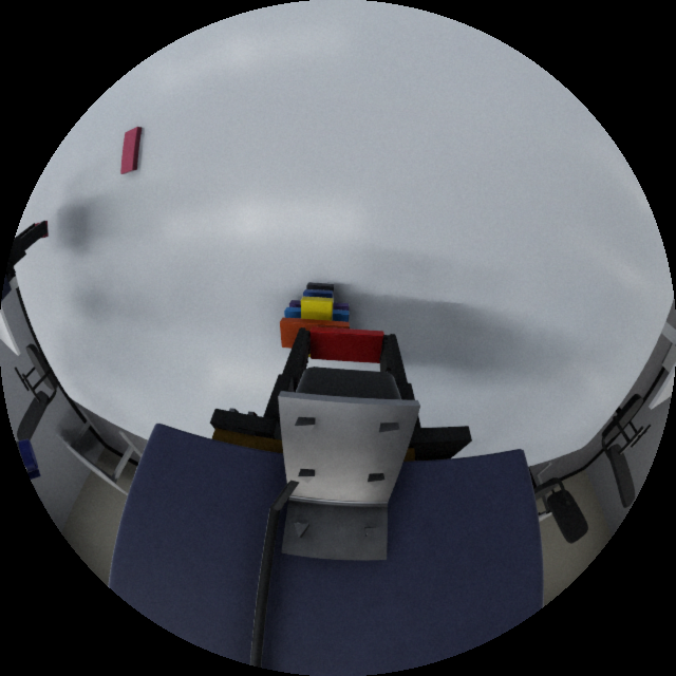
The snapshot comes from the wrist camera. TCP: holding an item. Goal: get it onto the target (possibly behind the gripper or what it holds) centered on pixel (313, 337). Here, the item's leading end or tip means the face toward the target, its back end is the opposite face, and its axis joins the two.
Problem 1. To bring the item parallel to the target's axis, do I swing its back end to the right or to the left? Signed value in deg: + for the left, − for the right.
-0.5
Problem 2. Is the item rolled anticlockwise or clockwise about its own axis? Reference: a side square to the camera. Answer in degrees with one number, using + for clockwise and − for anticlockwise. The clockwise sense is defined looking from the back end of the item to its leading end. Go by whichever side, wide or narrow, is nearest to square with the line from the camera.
1.3
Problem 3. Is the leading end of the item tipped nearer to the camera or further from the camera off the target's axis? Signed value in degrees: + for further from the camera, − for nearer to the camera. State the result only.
1.3
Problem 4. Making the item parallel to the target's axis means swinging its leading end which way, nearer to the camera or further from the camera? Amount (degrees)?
nearer, 1.3°
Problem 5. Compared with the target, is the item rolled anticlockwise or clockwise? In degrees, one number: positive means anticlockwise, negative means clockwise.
1.1
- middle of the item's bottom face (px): (346, 342)
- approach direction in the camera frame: [0.05, -0.53, 0.85]
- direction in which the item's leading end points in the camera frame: [0.06, -0.51, 0.86]
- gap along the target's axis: 3.0 mm
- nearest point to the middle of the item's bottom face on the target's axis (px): (313, 340)
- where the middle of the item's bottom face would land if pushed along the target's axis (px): (346, 339)
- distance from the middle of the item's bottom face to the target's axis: 20.6 mm
